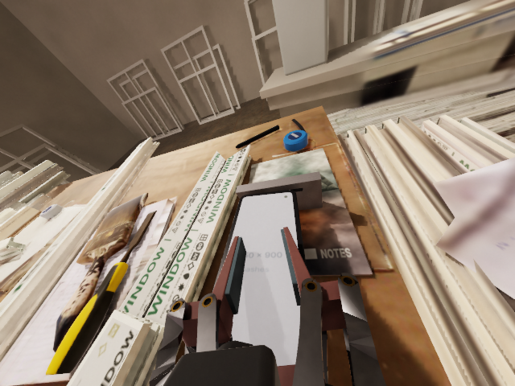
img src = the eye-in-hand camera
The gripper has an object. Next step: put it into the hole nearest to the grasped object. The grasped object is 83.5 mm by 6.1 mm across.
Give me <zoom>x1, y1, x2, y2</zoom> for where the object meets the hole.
<zoom>180, 116, 450, 386</zoom>
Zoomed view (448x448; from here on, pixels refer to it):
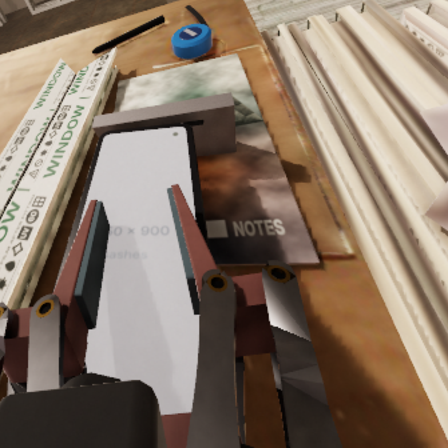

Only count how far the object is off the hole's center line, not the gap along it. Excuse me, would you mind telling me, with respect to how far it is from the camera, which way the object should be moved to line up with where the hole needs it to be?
Farther from the camera

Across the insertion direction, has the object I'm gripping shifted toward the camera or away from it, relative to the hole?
It has shifted toward the camera.

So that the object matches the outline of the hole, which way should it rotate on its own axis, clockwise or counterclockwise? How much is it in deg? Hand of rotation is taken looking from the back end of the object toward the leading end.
5.0 degrees counterclockwise

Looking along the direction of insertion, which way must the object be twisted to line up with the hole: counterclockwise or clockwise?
counterclockwise

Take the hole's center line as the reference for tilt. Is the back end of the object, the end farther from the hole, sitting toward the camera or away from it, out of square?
Toward the camera

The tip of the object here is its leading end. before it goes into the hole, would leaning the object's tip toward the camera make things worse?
no

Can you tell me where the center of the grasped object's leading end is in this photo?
(144, 128)

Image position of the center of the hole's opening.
(157, 128)

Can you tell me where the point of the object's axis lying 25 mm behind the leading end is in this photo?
(142, 147)

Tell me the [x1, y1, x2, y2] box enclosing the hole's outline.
[114, 119, 204, 136]

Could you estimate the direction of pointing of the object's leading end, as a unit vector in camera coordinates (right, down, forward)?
[0.11, -0.63, 0.77]

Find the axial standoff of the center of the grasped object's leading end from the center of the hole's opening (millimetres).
6

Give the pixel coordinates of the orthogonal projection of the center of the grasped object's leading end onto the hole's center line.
(157, 133)

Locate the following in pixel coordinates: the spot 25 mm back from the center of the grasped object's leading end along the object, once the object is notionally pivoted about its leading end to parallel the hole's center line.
(143, 151)
